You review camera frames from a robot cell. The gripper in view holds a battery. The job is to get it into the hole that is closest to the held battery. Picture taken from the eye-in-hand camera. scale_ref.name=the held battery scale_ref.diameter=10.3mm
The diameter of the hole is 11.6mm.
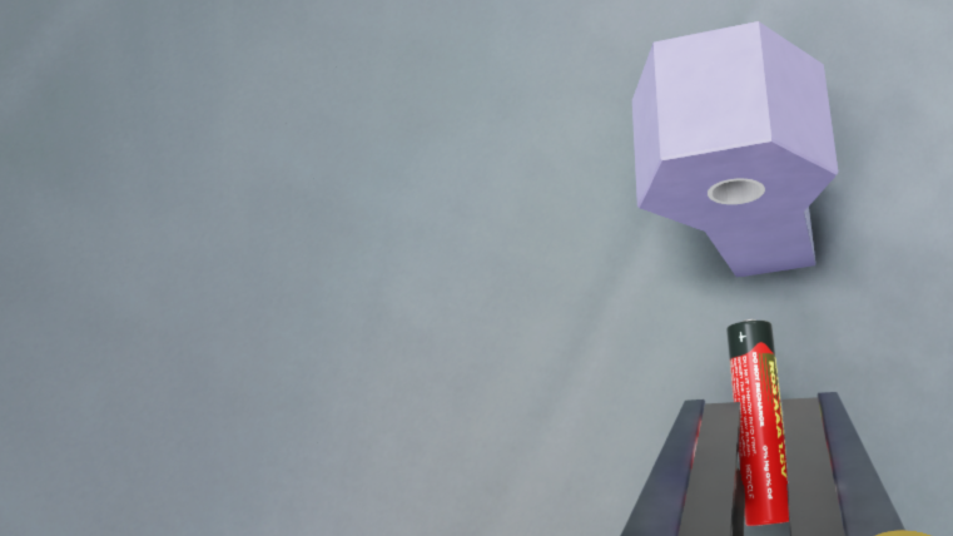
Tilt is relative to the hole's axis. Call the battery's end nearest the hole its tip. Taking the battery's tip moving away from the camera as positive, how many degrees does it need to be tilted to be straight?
5°

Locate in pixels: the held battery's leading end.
x=748, y=320

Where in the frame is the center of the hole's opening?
x=736, y=191

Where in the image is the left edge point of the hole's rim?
x=711, y=194

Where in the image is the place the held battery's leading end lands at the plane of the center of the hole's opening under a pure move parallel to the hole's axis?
x=736, y=191

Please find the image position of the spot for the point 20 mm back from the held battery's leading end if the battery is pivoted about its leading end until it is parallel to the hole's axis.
x=756, y=408

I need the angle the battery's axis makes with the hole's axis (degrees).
5
